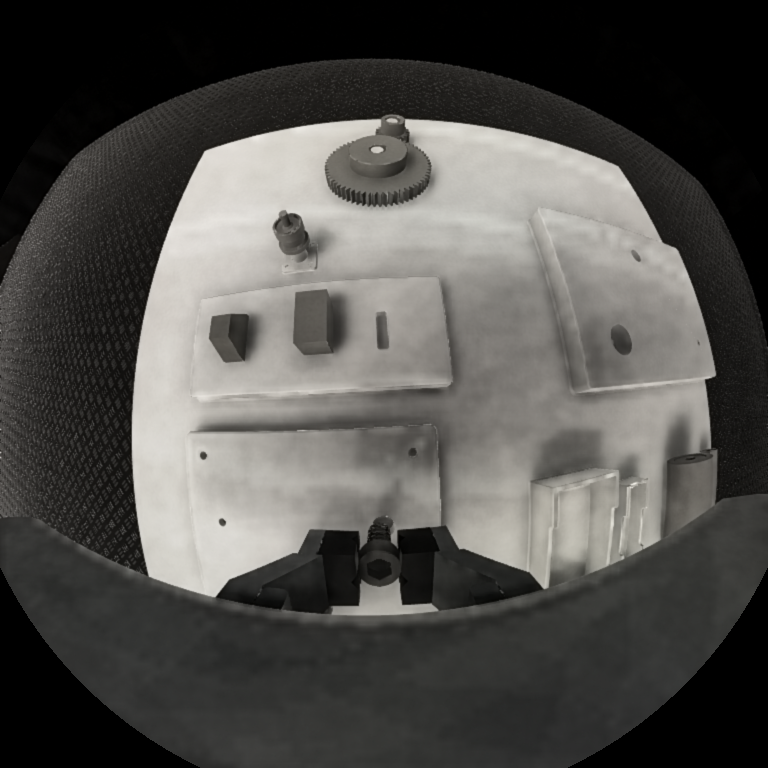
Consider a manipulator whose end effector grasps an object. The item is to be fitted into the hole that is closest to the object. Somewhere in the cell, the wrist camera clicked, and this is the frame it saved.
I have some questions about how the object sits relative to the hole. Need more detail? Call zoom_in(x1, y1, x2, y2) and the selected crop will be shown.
zoom_in(330, 500, 430, 600)
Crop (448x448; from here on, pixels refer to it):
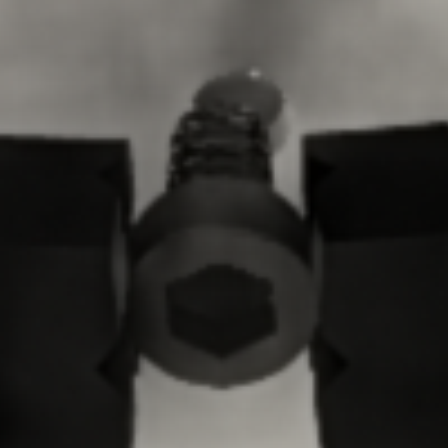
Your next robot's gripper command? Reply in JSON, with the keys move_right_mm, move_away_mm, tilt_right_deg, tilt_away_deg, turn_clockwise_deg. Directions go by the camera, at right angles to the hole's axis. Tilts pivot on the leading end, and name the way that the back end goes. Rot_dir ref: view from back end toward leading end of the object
{"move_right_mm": 1.7, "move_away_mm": 0.1, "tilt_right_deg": 0, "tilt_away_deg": -5, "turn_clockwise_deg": 0}
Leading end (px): (220, 142)
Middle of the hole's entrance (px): (239, 121)
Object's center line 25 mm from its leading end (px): (221, 286)
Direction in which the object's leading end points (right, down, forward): [-0.02, 0.10, 1.00]
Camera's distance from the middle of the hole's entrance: 11.9 cm
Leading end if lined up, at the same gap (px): (240, 143)
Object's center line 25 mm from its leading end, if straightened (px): (217, 258)
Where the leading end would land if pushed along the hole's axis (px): (220, 120)
